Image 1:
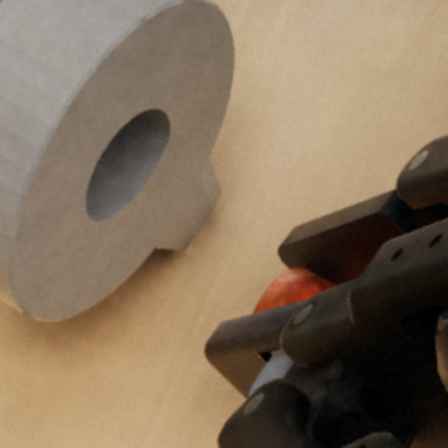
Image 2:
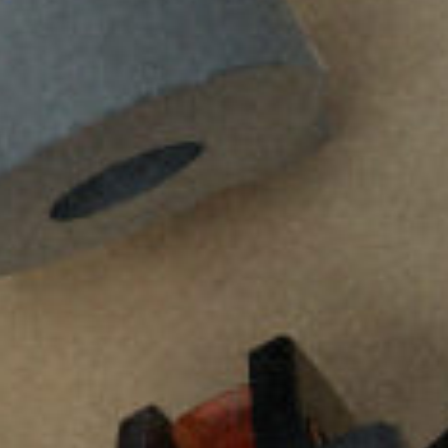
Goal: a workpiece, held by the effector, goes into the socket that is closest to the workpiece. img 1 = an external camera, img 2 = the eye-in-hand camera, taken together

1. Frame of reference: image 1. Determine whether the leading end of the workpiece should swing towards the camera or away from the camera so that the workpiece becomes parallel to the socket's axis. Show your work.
If it were straight, the workpiece would be seen about 72° from end-on
It's seen about 67° from end-on
Its rear end leans 72 - 67 = 5° towards the camera, so its leading end points away from the camera
Answer: Towards
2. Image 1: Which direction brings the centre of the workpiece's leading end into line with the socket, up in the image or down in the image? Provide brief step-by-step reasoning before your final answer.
Leading end at (276, 313), socket at (129, 163)
Gap along the axis ≈ 33.5 mm
Pushed straight in, it lands at (122, 221)
Its miss has a component of 53.2 px down in the image
Scale that way ≈ 5.58 px/mm
Offset = 53.2 / 5.58 = 9.5 mm
Answer: Up
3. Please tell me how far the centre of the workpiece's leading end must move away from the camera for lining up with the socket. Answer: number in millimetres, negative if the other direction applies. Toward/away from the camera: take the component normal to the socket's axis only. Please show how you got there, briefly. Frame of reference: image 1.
Image 1: leading end at (276, 313), socket at (129, 163)
Image 2: leading end at (229, 401), socket at (127, 181)
Let g be the gap along the axis, d the offset away from image 1's camera, and s the offset downward in image 1
s ≈ 9.5 mm
In image 1 it looks 34.7 mm out along the axis: 0.91 g + 0.42 d - 0.01 s = 34.7
In image 2 it looks -0.1 mm across the axis (right is positive): 0.67 d - 0.74 s = -0.1
Solving: g = 33.5 mm, d = 10.3 mm
Answer: -10.3
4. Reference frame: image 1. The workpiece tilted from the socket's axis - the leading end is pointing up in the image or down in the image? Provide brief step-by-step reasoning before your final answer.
Leading end at (276, 313)
10 mm back along its center line: (325, 338)
If it were straight, that would be at (325, 342)
The difference has a component of 3.1 px up in the image
At about 5.89 px/mm, that's 3.1 / 5.89 = 0.5 mm
Its rear end leans asin(0.5 / 10) = 3° that way, so its leading end points down in the image
Answer: Down
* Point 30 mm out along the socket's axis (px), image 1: (270, 244)
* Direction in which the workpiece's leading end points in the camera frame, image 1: [-0.73, -0.37, 0.57]
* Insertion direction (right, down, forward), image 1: [-0.75, -0.44, 0.50]
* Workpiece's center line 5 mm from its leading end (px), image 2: (243, 431)
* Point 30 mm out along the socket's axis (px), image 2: (216, 371)
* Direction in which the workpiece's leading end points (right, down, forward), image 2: [-0.40, -0.90, 0.18]
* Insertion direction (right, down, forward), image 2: [-0.42, -0.90, 0.09]
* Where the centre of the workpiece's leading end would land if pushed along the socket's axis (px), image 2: (137, 202)
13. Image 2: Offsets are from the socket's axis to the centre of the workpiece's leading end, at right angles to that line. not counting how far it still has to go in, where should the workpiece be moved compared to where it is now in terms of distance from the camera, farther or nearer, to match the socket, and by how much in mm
nearer, 14.1 mm
